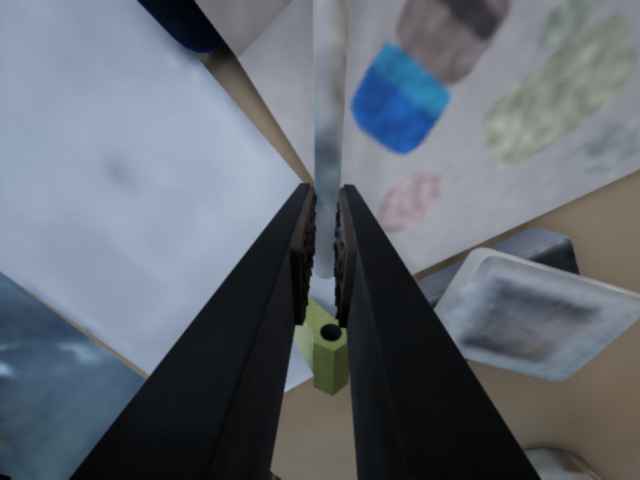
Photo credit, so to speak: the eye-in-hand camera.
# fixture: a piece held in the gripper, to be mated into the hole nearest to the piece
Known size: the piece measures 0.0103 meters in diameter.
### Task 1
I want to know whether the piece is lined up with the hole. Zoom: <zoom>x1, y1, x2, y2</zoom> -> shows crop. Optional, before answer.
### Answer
<zoom>220, 160, 430, 370</zoom>
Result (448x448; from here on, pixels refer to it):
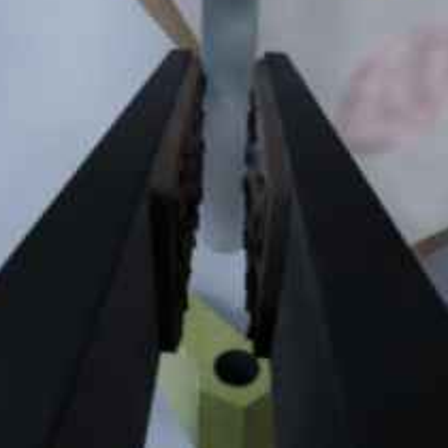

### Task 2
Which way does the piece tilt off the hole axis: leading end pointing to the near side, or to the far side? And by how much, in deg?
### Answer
far side, 2 degrees

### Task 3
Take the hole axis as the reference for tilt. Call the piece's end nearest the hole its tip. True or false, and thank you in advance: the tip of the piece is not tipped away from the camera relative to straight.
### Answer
False
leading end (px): [225, 245]
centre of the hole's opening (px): [236, 367]
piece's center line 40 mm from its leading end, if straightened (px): [227, 56]
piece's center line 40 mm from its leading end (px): [229, 57]
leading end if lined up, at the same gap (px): [240, 246]
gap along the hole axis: 34.7 mm

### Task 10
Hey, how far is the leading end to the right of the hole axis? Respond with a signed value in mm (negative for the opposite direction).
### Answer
-3.3

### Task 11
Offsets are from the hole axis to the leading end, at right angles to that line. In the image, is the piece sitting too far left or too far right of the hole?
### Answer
Left
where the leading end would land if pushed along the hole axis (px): [223, 366]
